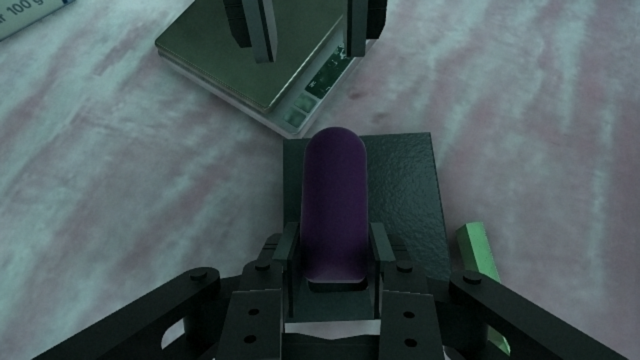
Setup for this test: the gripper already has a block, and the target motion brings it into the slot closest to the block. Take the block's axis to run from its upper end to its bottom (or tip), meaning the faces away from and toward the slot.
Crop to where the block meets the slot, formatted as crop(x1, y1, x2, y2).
crop(200, 80, 480, 360)
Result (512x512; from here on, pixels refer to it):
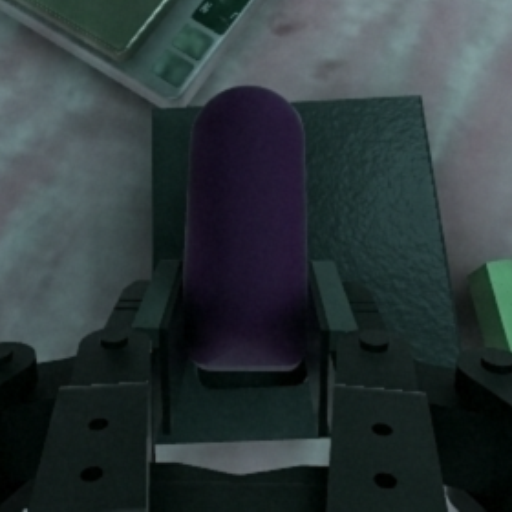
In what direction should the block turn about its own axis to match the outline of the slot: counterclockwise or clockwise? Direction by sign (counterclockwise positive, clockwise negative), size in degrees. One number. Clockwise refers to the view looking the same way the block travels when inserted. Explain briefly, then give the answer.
Across its bottom, its midline runs from x=195, y=244 to x=300, y=245
Matched to the slot, that would run from x=195, y=247 to x=300, y=242
So it's rolled about 3° clockwise
Answer: 3
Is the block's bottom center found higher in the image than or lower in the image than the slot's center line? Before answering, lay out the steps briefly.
Bottom at x=247, y=244, slot at x=247, y=260
Gap along the axis ≈ 10.7 mm
Pushed straight in, it lands at x=247, y=254
Its miss has a component of 6.3 px toward the top of the picture
Scale that way ≈ 3.52 px/mm
Offset = 6.3 / 3.52 = 1.8 mm
Answer: higher
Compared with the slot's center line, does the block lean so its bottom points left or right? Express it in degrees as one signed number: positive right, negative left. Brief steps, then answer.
Bottom at x=247, y=244
30 mm back along its center line: x=246, y=209
If it were straight, that would be at x=247, y=210
The difference has a component of 1.5 px left
At about 4.56 px/mm, that's 1.5 / 4.56 = 0.3 mm
Its upper end leans asin(0.3 / 30) = 1° that way, so its bottom points right
Answer: 1
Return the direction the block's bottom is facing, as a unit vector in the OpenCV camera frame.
[0.05, 0.35, 0.94]
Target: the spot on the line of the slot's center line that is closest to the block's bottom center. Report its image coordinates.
x=247, y=251
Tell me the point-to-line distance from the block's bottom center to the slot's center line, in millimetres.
1.8 mm
